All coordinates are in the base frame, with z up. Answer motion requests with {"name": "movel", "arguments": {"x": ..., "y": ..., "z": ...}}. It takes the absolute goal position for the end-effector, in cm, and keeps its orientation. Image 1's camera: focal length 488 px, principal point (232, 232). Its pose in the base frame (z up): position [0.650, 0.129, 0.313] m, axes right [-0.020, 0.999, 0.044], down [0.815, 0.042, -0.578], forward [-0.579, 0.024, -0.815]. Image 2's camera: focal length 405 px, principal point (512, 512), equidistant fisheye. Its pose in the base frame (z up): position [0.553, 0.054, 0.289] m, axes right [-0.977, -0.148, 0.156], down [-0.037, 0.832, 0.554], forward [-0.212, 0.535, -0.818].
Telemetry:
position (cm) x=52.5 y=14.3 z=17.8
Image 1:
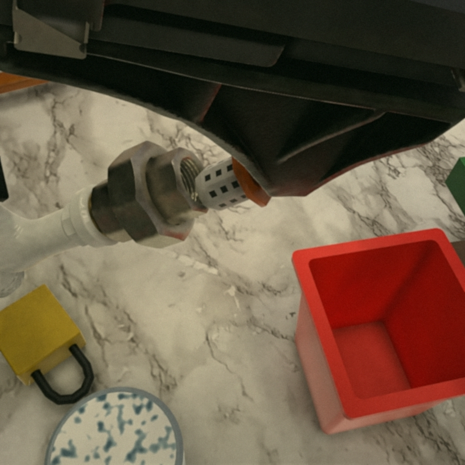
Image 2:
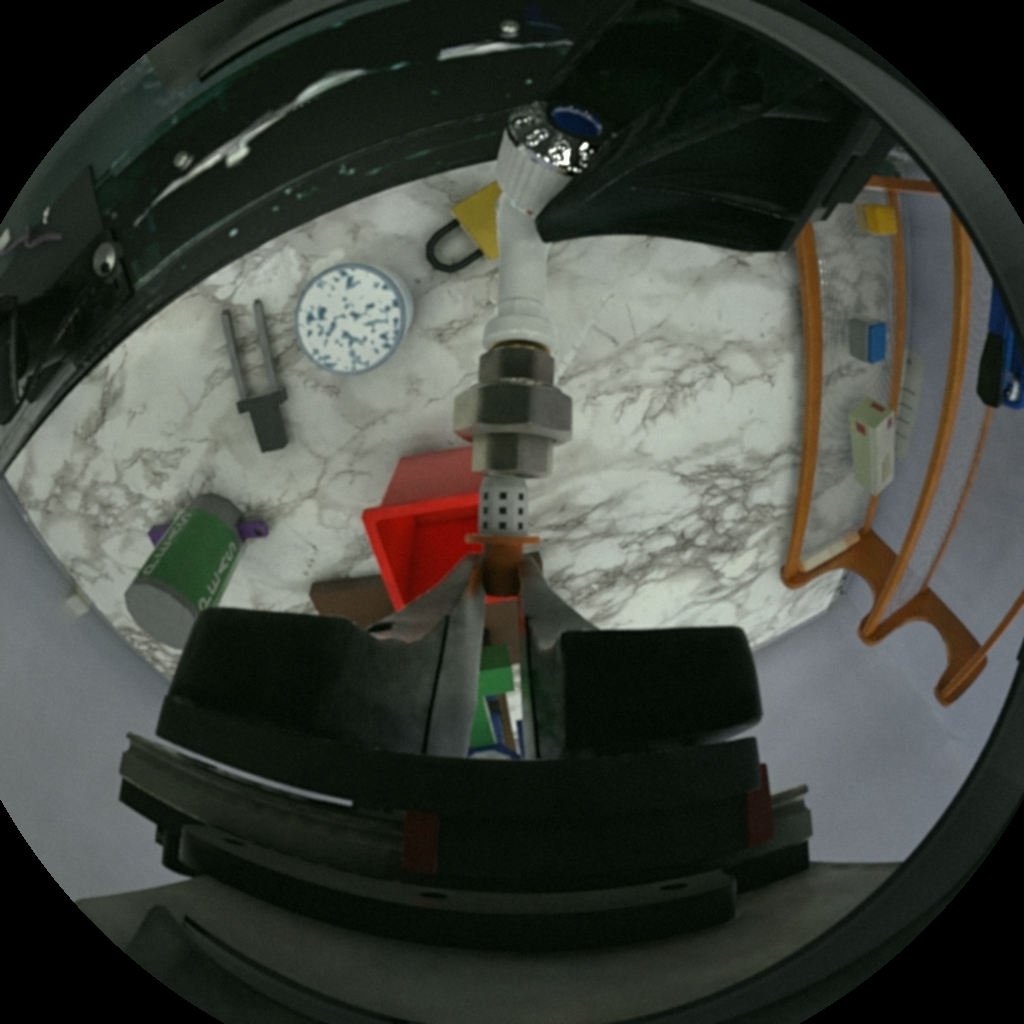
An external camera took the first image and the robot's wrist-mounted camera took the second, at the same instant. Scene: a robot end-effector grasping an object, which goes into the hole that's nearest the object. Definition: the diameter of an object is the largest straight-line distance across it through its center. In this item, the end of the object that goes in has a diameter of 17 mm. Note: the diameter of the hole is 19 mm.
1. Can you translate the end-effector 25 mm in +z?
{"name": "movel", "arguments": {"x": 52.5, "y": 14.3, "z": 20.3}}
